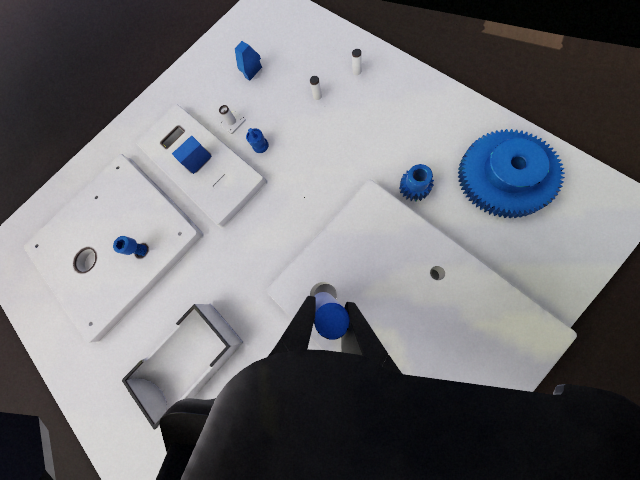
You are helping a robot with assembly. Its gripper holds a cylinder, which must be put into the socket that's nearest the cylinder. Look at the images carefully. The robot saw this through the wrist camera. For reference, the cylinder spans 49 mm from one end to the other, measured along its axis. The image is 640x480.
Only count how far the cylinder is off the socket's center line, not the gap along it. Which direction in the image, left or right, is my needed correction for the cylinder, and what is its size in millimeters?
Left, 1 mm
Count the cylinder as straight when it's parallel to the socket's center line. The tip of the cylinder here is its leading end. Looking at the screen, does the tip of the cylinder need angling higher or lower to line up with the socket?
Lower
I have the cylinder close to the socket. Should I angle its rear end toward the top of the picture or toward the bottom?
Top
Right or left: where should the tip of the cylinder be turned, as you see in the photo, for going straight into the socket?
right
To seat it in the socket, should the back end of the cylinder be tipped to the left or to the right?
left
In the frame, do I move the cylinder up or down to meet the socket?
up
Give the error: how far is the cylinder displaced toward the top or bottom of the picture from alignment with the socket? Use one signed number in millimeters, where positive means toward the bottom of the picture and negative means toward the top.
+6 mm
